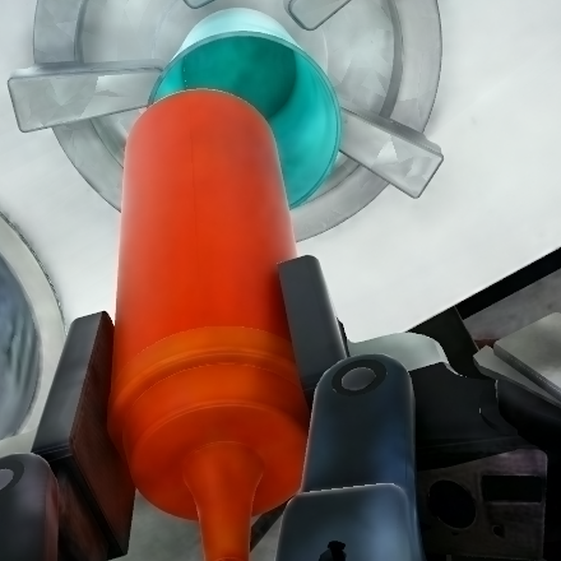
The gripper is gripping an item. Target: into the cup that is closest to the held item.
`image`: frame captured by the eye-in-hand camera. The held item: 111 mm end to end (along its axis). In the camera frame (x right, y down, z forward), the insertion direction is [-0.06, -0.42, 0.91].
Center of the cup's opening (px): (244, 131)
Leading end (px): (201, 155)
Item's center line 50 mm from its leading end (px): (212, 289)
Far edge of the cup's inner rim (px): (244, 218)
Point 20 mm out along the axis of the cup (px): (246, 156)
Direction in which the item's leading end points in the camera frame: [-0.11, -0.60, 0.79]
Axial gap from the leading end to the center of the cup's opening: 9.7 mm
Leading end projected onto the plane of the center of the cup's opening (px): (202, 143)
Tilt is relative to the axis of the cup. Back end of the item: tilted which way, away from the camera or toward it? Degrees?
Away from the camera, 12°
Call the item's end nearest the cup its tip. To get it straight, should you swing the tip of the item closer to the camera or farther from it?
farther
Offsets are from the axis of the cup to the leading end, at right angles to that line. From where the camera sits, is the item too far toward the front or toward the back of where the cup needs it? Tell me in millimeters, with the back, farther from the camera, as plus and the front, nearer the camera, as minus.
+3.0 mm
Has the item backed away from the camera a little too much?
Yes
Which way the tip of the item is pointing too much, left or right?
It points too much to the left.
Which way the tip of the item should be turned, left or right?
It should be turned to the right.
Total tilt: 13°
